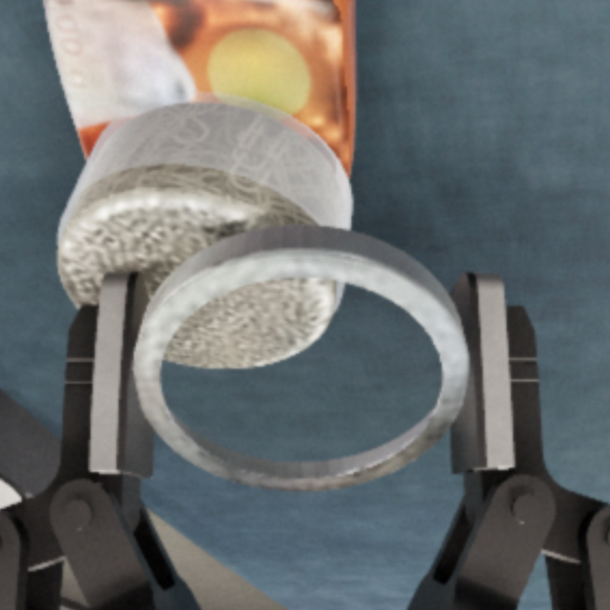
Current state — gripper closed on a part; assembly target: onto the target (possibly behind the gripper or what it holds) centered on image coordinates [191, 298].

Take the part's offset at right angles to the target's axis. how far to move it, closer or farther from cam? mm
closer, 1.5 mm
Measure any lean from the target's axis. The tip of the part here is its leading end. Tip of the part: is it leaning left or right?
Left.
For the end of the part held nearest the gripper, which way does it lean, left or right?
right
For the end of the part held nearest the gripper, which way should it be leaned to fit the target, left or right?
left
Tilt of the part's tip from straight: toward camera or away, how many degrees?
Away, 16°
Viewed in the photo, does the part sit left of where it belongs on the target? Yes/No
No
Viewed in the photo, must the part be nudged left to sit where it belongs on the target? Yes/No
Yes
